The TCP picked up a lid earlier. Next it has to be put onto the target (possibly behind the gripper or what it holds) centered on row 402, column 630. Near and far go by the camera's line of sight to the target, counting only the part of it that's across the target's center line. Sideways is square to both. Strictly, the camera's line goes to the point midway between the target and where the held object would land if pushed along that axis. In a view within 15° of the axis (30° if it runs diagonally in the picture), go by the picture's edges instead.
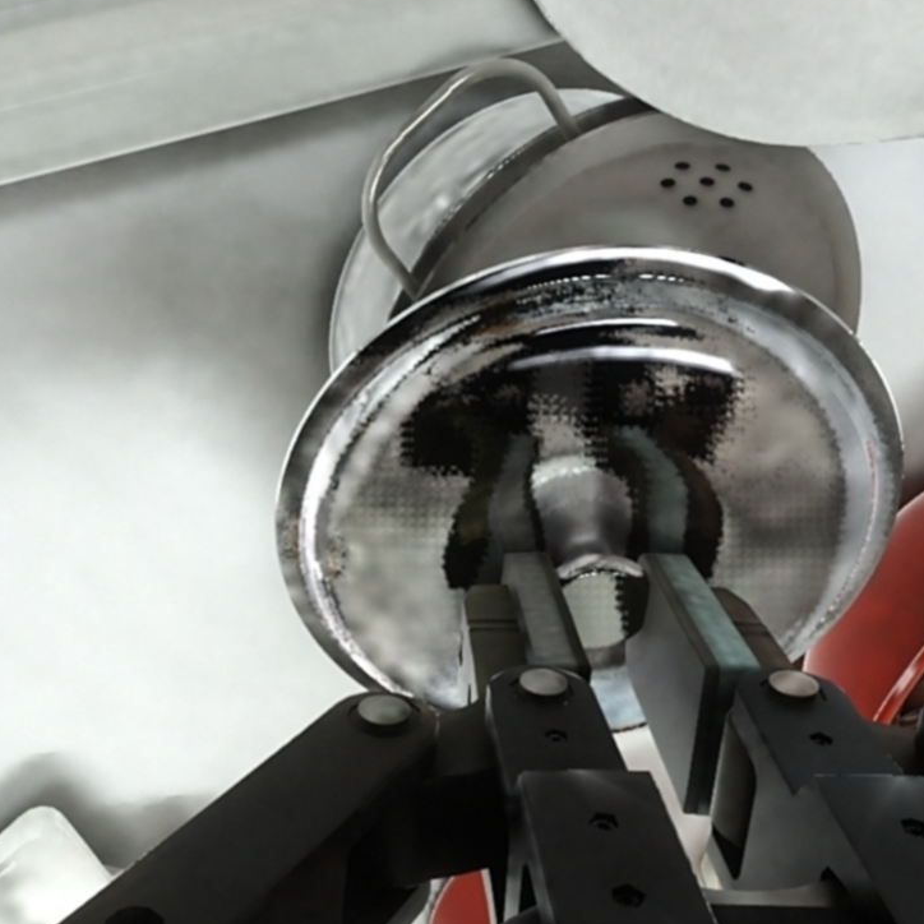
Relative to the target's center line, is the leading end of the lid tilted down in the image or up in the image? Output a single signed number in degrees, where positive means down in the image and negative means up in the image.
-18
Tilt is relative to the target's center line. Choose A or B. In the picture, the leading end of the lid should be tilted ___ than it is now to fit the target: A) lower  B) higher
A
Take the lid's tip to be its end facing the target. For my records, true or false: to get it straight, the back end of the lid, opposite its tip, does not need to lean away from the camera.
False
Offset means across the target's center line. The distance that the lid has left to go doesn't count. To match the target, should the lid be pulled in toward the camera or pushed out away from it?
Pushed out
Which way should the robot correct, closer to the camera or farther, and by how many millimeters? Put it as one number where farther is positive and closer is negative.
+13 mm
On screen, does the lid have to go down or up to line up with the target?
Up
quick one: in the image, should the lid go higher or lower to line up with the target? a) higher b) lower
a
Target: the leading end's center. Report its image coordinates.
x=579, y=533
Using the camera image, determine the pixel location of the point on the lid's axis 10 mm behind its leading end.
x=589, y=574
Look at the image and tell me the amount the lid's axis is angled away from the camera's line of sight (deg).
39
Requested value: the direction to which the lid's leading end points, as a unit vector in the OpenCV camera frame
[0.02, -0.63, 0.78]
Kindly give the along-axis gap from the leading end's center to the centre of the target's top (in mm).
25
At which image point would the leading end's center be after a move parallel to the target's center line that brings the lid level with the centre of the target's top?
x=504, y=461
